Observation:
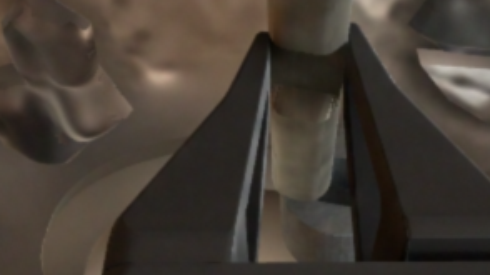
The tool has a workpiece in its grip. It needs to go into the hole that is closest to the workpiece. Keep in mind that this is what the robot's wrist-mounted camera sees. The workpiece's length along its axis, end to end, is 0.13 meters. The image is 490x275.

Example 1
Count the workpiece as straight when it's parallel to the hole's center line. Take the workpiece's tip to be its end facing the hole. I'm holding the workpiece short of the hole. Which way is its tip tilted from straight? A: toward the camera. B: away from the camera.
B

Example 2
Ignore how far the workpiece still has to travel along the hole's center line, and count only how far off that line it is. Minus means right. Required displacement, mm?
-13.7 mm

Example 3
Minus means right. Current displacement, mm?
13.7 mm

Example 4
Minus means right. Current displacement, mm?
13.7 mm

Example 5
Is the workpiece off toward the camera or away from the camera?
toward the camera

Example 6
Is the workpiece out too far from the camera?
No
